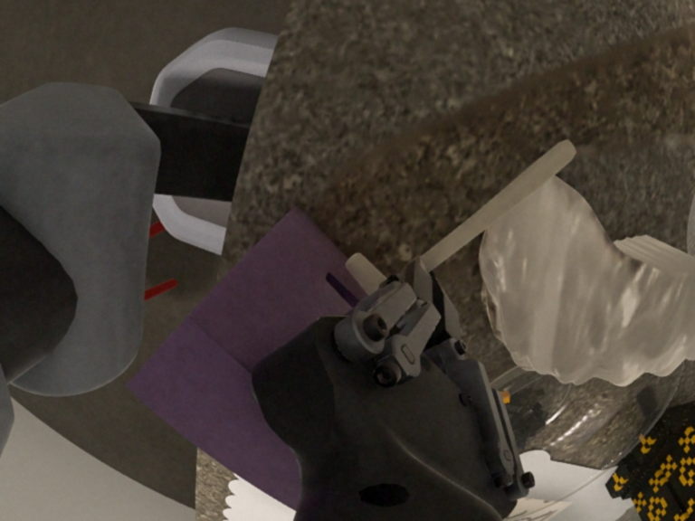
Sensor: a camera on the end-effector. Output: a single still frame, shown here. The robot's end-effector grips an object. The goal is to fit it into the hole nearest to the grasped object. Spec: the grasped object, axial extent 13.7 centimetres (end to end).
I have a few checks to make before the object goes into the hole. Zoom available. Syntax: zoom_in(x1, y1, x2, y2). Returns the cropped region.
zoom_in(265, 80, 695, 510)
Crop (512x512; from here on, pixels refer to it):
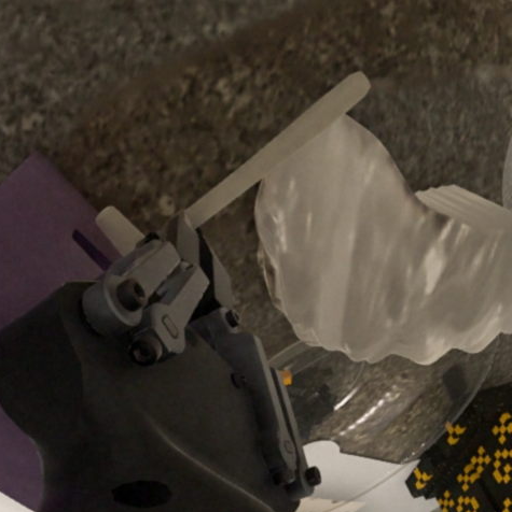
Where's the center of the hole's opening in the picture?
[116, 275]
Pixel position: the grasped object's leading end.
[131, 264]
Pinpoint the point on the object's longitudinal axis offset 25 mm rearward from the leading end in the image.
[174, 232]
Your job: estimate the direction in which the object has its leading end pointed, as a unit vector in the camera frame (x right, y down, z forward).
[-0.74, 0.60, 0.29]
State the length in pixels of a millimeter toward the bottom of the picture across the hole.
2.3
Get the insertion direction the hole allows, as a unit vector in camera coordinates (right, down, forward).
[-0.73, 0.61, 0.30]
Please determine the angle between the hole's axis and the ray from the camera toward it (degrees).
69°
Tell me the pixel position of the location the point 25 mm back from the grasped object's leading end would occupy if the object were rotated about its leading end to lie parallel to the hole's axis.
[173, 231]
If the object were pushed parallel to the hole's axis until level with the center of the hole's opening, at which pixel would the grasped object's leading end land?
[123, 270]
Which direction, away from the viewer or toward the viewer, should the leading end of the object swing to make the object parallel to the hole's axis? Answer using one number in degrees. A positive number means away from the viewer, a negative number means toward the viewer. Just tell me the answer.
1
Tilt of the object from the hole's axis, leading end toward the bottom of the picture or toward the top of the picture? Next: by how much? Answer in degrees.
Up, 1°
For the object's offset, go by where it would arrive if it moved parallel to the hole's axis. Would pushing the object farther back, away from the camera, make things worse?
Yes
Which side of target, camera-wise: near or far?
Far.
